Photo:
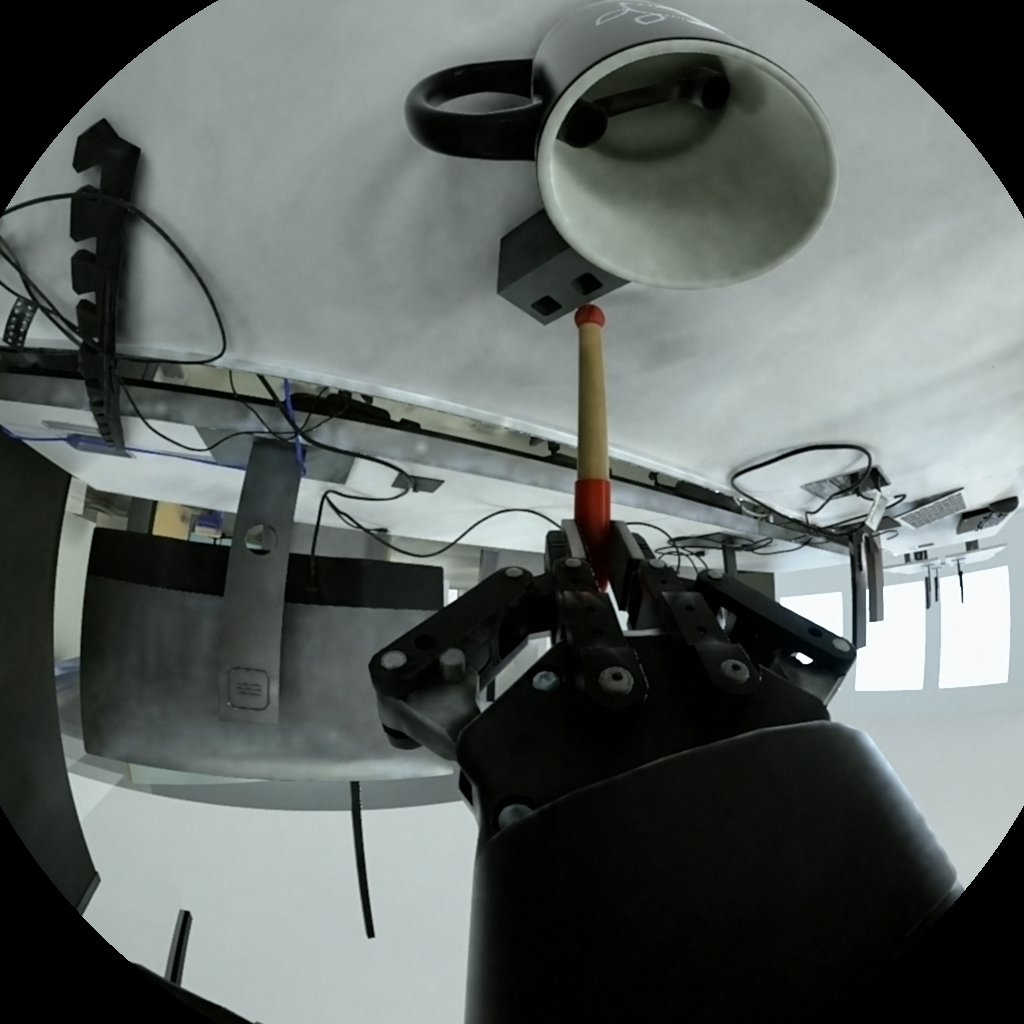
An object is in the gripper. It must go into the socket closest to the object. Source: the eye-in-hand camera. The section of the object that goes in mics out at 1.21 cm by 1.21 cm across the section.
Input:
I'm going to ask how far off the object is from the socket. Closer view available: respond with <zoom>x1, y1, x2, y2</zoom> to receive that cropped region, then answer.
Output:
<zoom>510, 210, 680, 380</zoom>
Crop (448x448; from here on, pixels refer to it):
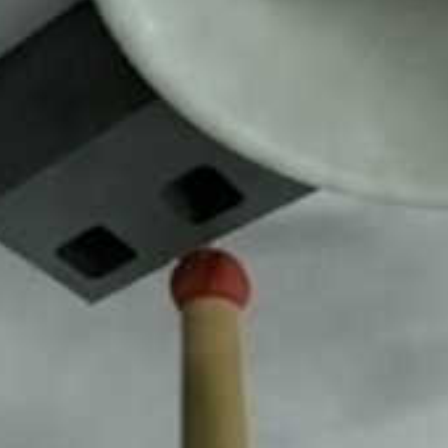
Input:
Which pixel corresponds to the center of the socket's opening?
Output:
(200, 195)
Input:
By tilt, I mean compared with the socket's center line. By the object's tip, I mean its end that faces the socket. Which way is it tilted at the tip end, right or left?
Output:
right
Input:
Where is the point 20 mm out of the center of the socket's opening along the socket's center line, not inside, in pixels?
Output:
(208, 273)
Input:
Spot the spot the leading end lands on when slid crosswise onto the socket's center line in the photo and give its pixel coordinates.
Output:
(204, 233)
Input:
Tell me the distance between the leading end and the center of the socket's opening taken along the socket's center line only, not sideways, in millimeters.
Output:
10
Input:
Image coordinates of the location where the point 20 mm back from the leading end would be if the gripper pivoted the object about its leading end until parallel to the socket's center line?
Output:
(216, 342)
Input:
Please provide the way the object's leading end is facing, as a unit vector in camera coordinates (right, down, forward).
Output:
[0.04, -0.99, 0.10]
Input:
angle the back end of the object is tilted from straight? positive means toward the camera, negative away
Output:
-7°
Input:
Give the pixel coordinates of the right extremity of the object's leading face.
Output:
(240, 258)
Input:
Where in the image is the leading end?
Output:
(209, 259)
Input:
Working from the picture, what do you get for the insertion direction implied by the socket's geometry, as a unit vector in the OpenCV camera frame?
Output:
[0.03, -0.97, 0.23]
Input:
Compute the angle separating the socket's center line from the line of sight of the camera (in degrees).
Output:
45
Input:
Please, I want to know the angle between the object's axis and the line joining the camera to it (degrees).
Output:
55
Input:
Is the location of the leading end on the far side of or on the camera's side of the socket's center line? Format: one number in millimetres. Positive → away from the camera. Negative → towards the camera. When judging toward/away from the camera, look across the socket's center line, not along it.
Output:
8
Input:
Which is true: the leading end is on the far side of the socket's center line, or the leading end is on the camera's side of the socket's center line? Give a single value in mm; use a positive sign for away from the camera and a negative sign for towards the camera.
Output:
8
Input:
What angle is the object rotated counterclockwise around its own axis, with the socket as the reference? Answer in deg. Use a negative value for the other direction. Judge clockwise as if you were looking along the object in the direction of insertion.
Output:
-1
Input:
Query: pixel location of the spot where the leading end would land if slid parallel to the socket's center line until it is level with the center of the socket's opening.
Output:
(205, 222)
